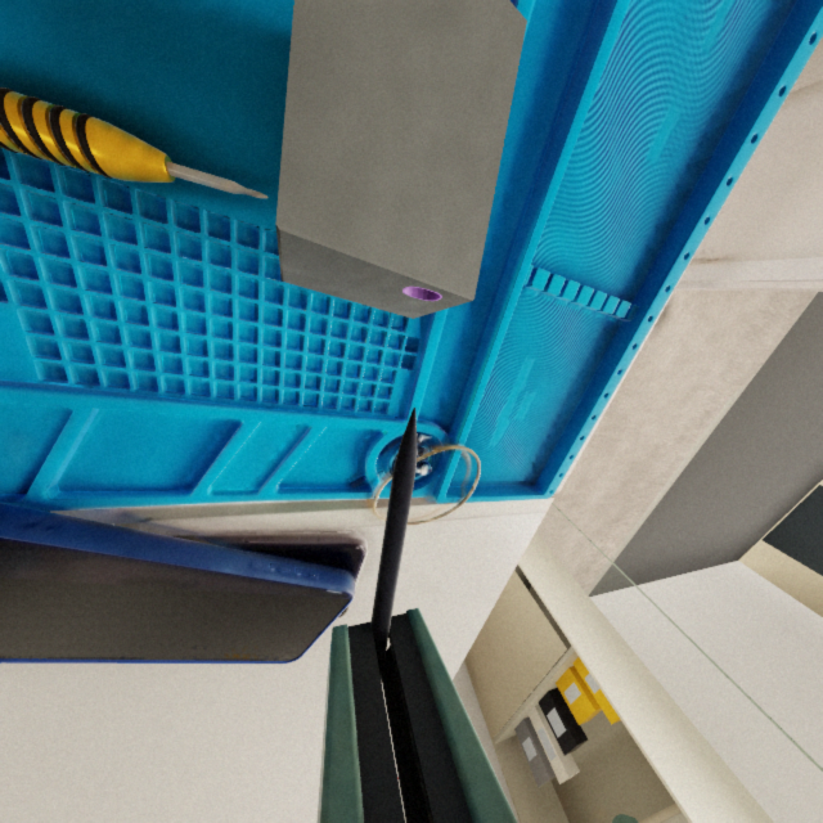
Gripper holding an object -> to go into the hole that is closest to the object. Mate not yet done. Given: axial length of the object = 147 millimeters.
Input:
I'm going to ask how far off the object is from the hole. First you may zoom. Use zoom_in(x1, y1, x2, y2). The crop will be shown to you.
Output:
zoom_in(230, 240, 590, 600)
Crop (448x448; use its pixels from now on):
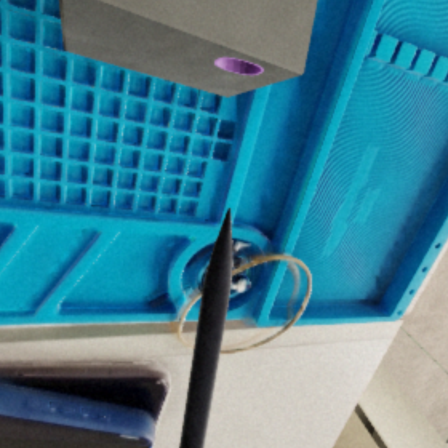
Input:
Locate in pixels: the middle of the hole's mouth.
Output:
(239, 66)
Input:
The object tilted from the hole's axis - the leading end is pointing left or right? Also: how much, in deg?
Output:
Left, 1°
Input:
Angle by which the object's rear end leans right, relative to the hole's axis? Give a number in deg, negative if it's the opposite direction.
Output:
+1
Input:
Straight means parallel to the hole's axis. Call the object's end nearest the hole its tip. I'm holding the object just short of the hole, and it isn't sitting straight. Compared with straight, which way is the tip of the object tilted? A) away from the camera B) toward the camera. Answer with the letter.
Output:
B
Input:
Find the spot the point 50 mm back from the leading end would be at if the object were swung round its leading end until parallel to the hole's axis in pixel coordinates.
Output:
(194, 415)
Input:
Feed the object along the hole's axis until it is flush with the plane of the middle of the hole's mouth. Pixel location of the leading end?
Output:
(252, 72)
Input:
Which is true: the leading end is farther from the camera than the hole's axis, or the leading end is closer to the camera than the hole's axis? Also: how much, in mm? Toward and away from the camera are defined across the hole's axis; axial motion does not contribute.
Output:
Farther, 2 mm
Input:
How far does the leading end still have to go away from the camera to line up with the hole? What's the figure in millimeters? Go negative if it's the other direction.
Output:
-2
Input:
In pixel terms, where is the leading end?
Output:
(229, 208)
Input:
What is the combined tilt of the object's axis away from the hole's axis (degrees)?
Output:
4°
